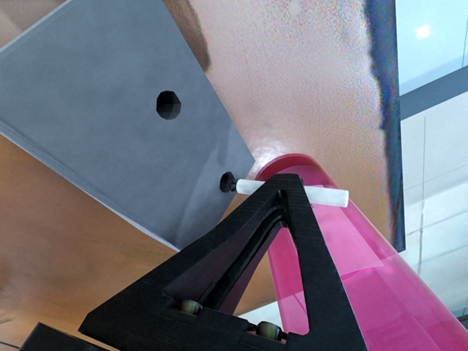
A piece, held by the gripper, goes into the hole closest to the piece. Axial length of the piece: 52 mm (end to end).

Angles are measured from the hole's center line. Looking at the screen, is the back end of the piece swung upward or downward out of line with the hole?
upward
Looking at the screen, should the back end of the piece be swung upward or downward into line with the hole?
downward
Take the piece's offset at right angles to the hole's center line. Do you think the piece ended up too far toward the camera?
Yes
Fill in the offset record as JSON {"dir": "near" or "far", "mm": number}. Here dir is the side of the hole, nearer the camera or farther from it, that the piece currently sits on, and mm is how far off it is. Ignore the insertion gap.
{"dir": "near", "mm": 5}
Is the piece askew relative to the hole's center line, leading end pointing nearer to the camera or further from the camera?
Nearer
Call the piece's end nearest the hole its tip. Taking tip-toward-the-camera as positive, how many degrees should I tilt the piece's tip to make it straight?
-10.4 degrees
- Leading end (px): [229, 184]
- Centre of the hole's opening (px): [227, 182]
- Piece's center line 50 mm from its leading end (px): [341, 197]
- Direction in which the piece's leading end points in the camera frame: [-0.88, -0.09, 0.47]
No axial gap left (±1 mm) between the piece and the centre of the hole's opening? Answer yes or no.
No
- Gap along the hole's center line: 0.006 m
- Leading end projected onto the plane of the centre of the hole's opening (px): [220, 182]
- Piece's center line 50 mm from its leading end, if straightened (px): [333, 211]
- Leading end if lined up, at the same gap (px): [236, 184]
